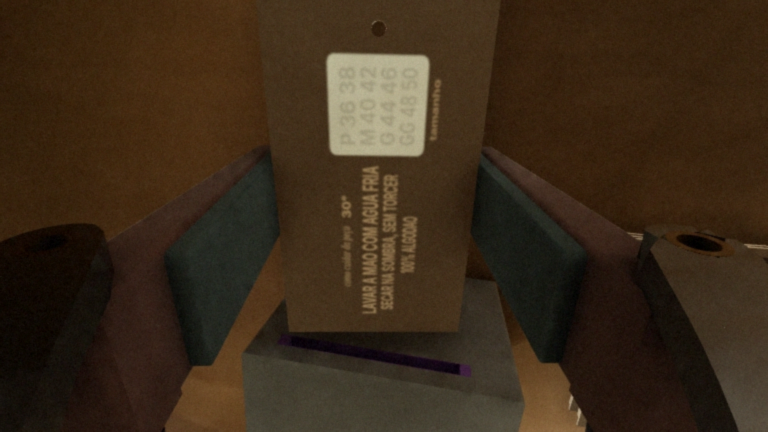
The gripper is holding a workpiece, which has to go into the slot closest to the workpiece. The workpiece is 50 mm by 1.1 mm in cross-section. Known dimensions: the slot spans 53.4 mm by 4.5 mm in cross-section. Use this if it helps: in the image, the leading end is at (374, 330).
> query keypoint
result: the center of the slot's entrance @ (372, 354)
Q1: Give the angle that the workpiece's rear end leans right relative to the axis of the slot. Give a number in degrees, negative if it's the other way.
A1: -2.9

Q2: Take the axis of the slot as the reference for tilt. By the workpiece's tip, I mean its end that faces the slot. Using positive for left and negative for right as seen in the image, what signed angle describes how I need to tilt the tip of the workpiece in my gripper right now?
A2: 2.9°

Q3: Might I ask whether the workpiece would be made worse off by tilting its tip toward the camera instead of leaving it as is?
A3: No

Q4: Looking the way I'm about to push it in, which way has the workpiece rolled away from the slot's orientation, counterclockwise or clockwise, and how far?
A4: Counterclockwise, 10.8°.

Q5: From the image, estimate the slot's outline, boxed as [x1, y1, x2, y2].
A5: [285, 335, 460, 375]

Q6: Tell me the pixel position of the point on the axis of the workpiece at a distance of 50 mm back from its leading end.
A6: (376, 168)

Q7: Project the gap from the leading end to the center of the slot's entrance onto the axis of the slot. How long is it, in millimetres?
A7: 8.9 mm

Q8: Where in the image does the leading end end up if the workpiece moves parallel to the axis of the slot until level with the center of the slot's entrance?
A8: (372, 354)
